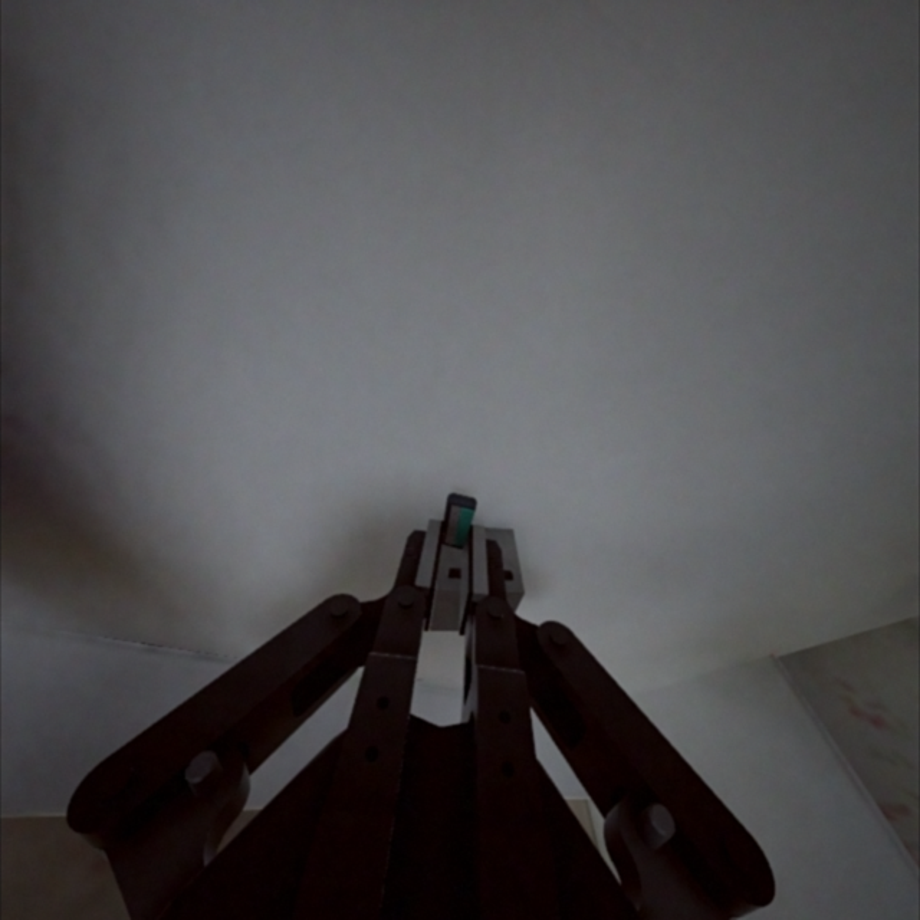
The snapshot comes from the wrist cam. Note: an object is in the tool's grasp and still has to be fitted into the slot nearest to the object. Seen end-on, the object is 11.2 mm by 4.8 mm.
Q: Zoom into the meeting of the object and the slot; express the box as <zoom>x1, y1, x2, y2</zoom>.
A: <zoom>380, 470, 530, 620</zoom>
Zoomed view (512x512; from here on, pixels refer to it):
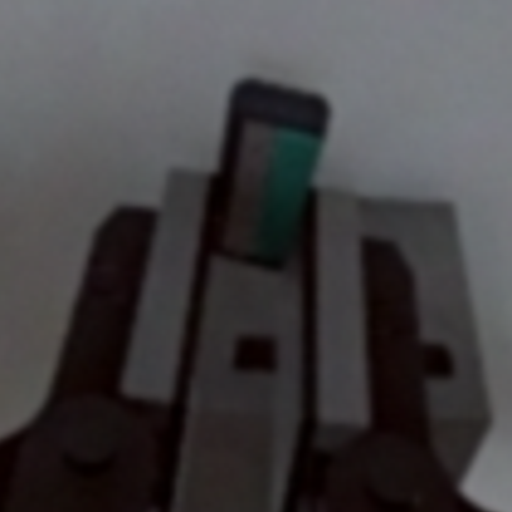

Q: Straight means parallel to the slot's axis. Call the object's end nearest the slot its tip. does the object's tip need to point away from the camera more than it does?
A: no

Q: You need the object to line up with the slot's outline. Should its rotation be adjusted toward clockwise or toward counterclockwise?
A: It should be adjusted toward counterclockwise.

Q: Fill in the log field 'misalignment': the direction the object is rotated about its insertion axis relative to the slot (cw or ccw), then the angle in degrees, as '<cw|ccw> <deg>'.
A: cw 13.2

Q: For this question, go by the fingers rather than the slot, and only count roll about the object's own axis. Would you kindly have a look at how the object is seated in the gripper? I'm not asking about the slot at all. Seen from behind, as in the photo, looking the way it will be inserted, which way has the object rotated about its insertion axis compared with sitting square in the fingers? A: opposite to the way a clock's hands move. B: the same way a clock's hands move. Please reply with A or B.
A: B

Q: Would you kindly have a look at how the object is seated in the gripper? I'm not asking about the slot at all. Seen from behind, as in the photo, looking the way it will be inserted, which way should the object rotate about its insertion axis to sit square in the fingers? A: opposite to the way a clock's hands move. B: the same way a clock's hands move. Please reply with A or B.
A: A

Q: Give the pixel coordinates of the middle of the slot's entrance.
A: [269, 354]

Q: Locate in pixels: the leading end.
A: [248, 247]

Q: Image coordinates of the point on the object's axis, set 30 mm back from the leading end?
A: [272, 139]

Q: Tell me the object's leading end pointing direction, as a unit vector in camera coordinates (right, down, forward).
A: [-0.11, 0.60, 0.79]

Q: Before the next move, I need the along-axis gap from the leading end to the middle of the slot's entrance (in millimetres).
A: 25.7 mm

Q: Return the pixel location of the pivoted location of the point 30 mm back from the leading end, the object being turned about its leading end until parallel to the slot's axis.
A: [275, 98]

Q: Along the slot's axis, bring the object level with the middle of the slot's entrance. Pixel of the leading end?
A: [229, 348]

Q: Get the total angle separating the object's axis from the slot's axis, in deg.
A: 11.0°
